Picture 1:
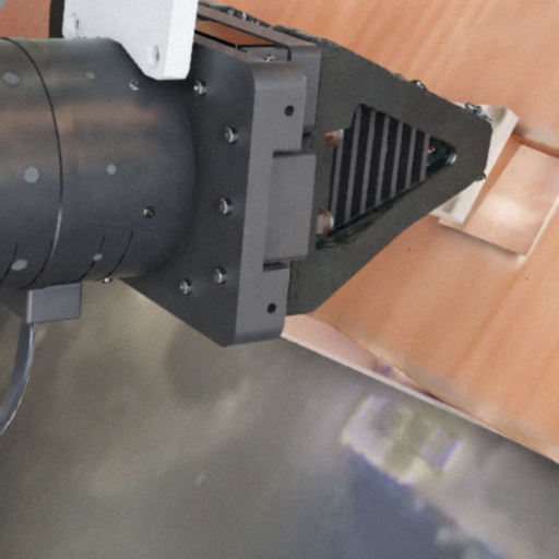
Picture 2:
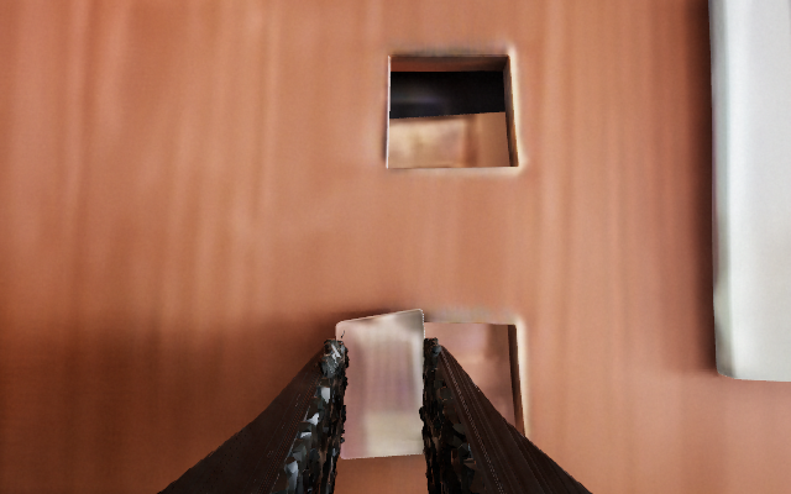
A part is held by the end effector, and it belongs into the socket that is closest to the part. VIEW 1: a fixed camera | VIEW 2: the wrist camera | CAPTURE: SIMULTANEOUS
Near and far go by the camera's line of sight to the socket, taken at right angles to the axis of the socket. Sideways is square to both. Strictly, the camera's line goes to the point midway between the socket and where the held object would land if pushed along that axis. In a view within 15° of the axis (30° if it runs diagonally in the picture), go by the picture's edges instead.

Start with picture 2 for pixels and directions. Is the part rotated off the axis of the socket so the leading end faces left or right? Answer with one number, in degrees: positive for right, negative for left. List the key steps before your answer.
Leading end at (382, 379)
10 mm back along its center line: (381, 388)
If it were straight, that would be at (380, 389)
The difference has a component of 1.0 px right
At about 4.39 px/mm, that's 1.0 / 4.39 = 0.2 mm
Its back end leans asin(0.2 / 10) = 1° that way, so its leading end points left
Final answer: -1
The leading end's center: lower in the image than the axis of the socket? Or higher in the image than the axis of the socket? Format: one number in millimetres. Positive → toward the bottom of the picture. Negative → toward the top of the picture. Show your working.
Leading end at (382, 379), socket at (451, 381)
Gap along the axis ≈ 3.2 mm
Pushed straight in, it lands at (383, 376)
Its miss has a component of 4.9 px toward the top of the picture
Scale that way ≈ 3.94 px/mm
Offset = 4.9 / 3.94 = 1.2 mm
Final answer: -1.2
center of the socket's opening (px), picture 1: (509, 189)
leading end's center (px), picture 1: (464, 165)
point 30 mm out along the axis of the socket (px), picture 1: (439, 134)
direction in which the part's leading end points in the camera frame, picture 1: [0.65, 0.45, 0.61]
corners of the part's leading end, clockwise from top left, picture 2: (333, 316), (420, 308), (433, 443), (343, 452)
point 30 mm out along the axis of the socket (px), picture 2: (470, 421)
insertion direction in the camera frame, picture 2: [0.01, 0.06, 1.00]
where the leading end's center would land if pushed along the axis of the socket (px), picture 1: (471, 170)
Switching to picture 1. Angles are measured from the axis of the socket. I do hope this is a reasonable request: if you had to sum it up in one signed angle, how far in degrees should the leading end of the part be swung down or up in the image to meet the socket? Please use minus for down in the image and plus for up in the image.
+2°
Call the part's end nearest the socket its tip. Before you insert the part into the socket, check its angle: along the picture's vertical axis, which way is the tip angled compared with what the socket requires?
Down
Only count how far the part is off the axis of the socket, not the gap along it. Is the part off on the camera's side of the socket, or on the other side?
the other side
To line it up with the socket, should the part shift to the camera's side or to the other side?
the camera's side
